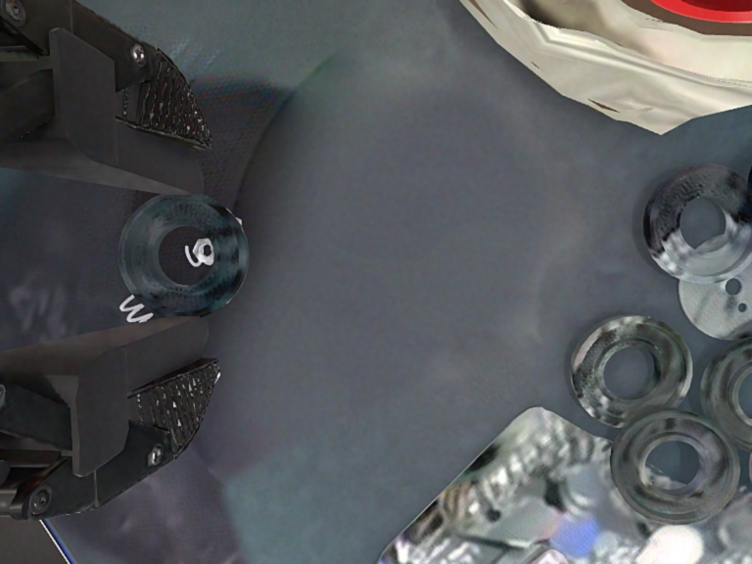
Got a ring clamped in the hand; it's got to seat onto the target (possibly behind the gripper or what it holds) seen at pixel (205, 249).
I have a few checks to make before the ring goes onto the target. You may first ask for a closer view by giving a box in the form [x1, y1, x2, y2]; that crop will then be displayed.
[90, 200, 260, 370]
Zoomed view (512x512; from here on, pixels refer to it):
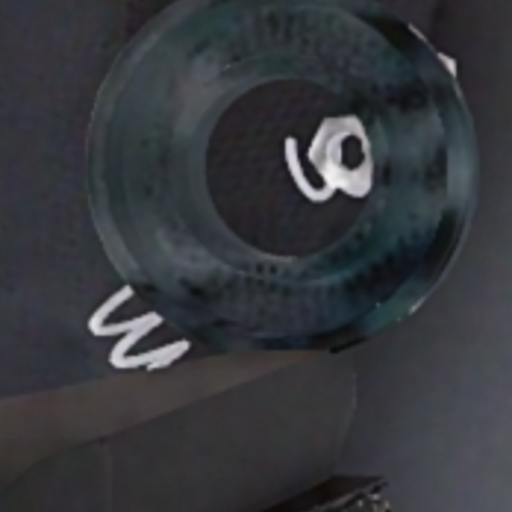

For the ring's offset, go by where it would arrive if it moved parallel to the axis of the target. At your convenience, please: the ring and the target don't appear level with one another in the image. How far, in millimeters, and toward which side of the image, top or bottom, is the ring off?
Toward the bottom, 2.6 mm

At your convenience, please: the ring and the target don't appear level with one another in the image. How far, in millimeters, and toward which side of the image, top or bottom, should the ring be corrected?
Toward the top, 2.6 mm

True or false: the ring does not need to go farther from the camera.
True
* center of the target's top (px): (345, 150)
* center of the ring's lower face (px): (295, 168)
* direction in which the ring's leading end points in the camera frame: [0.00, -0.04, 1.00]
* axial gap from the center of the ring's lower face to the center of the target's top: 2.7 mm
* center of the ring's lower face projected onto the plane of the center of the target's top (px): (303, 168)
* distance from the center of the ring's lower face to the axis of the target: 6.0 mm
